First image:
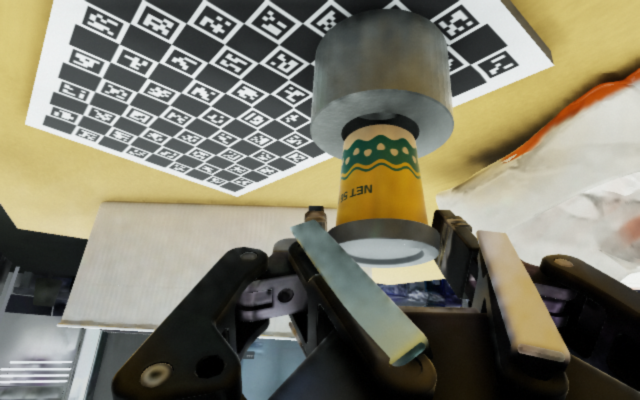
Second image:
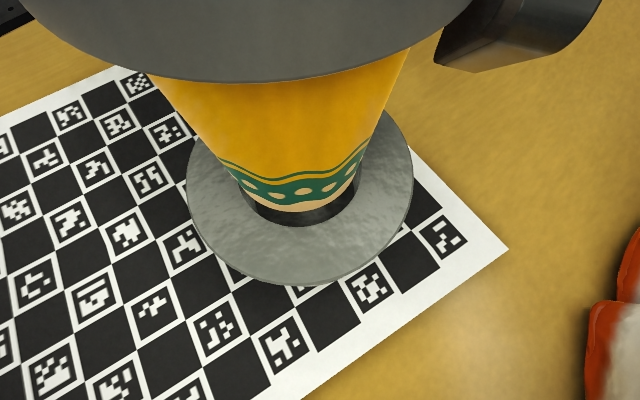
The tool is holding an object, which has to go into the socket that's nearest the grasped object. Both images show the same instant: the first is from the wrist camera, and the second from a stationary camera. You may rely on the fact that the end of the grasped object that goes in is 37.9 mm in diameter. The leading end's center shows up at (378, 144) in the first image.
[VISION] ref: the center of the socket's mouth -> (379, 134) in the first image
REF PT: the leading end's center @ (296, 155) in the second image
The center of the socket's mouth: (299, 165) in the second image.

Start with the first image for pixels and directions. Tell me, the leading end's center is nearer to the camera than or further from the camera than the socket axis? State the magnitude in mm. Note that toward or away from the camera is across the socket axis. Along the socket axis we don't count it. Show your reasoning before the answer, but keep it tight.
The first image: leading end at (378, 144), socket at (379, 134)
The second image: leading end at (296, 155), socket at (299, 165)
Let g be the gap along the axis, d the offset away from the first image's camera, and s the offset to the right in the first image
s ≈ -0.4 mm
In the first image it looks 4.9 mm out along the axis: 0.86 g + 0.51 d = 4.9
In the second image it looks 3.2 mm out along the axis: 0.46 g - 0.85 d - 0.26 s = 3.2
Solving: g = 5.9 mm, d = -0.4 mm
So: Nearer, 0.4 mm
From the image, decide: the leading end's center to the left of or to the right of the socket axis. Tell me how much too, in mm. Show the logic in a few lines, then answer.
Leading end at (378, 144), socket at (379, 134)
Gap along the axis ≈ 6.0 mm
Pushed straight in, it lands at (378, 134)
Its miss has a component of 0.8 px to the left
Scale that way ≈ 2.01 px/mm
Offset = 0.8 / 2.01 = 0.4 mm
So: Left, 0.4 mm
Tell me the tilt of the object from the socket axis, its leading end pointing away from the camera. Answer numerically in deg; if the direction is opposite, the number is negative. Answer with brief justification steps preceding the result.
If it were straight, the object would be seen about 61° from end-on
It's seen about 57° from end-on
Its rear end leans 61 - 57 = 4° nearer to the camera, so its leading end points further from the camera
So: 4
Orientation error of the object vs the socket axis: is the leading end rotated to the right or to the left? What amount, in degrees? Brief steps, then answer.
Leading end at (378, 144)
50 mm back along its center line: (381, 240)
If it were straight, that would be at (379, 242)
The difference has a component of 2.0 px to the right
At about 2.27 px/mm, that's 2.0 / 2.27 = 0.9 mm
Its rear end leans asin(0.9 / 50) = 1° that way, so its leading end points to the left
So: Left, 1°
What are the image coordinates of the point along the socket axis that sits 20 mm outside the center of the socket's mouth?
(379, 170)
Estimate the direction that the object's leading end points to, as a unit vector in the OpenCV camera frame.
[0.04, -0.91, 0.40]
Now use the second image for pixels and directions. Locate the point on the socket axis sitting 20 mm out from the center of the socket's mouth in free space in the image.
(291, 127)
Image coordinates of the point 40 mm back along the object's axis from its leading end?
(275, 3)
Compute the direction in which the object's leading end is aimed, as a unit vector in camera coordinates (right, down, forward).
[-0.01, 0.38, 0.93]
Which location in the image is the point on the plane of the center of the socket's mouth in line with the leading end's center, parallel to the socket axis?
(298, 164)
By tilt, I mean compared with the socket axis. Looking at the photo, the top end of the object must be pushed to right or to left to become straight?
left
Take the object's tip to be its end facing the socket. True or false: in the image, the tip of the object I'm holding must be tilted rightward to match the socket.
True
